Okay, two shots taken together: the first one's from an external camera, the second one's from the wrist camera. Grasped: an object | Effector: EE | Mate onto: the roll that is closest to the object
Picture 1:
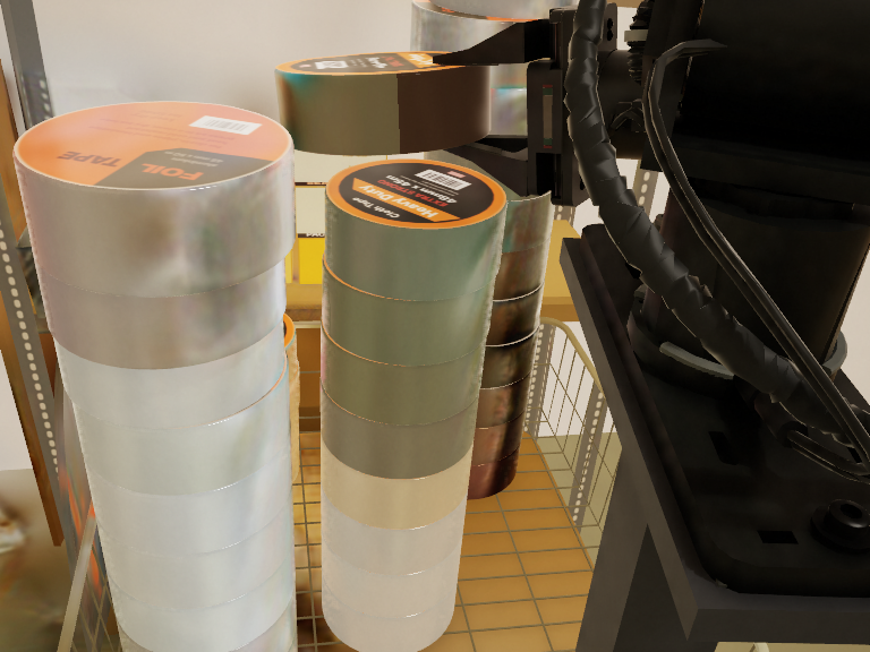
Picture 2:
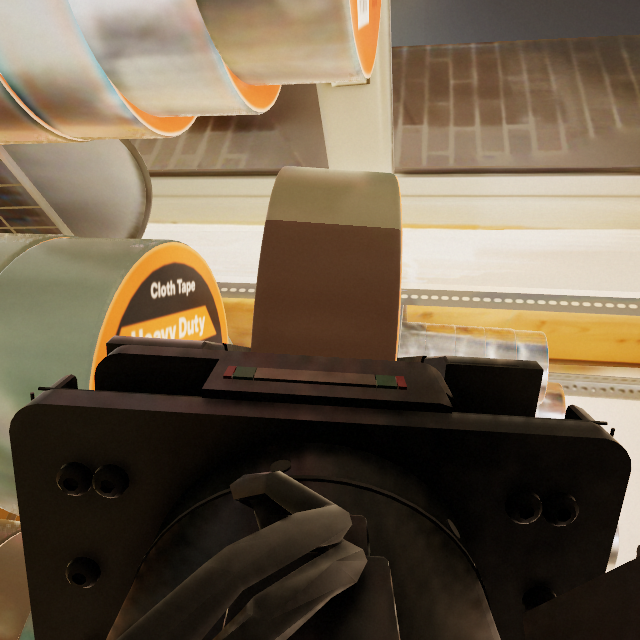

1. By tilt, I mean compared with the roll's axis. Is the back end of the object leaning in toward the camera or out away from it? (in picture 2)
away

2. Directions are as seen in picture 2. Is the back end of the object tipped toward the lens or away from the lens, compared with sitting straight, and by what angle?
Away from the lens, 10°

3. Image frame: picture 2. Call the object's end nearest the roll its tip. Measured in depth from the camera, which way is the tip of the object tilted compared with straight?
Toward the camera

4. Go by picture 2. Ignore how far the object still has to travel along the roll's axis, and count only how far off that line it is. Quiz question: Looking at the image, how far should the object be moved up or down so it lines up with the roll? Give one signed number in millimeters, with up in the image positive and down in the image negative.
-27.4 mm

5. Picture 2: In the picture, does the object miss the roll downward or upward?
It misses upward in the picture.
